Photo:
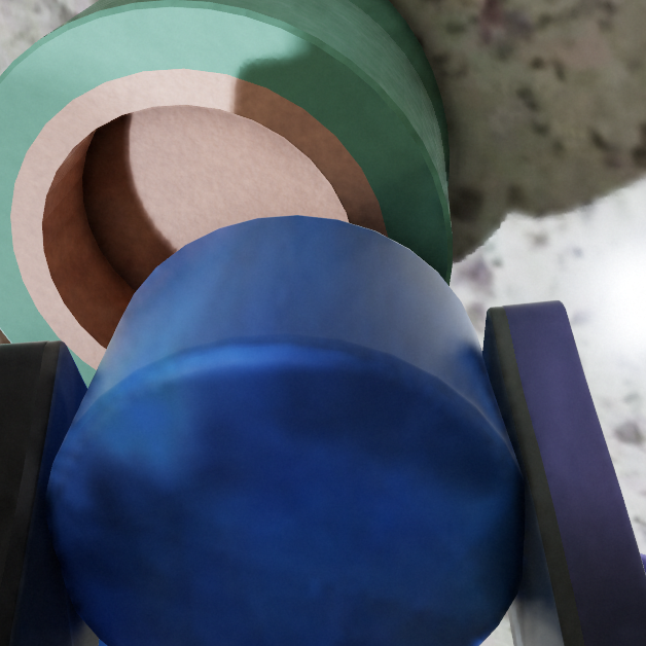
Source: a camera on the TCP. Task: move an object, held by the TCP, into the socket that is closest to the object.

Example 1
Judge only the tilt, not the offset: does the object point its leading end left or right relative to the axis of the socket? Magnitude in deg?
3° left

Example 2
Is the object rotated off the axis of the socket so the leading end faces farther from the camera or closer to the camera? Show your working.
Leading end at (295, 382)
20 mm back along its center line: (288, 503)
If it were straight, that would be at (270, 514)
The difference has a component of 14.9 px closer to the camera
At about 7.79 px/mm, that's 14.9 / 7.79 = 1.9 mm
Its rear end leans asin(1.9 / 20) = 5° that way, so its leading end points farther from the camera
Final answer: farther

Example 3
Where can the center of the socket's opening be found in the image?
(196, 260)

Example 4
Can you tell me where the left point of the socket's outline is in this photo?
(42, 211)

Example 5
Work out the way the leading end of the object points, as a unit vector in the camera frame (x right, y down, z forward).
[0.05, -0.44, 0.90]

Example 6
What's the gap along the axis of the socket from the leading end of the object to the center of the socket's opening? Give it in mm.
20.0 mm

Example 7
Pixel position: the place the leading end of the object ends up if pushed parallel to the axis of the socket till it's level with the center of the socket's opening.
(313, 291)
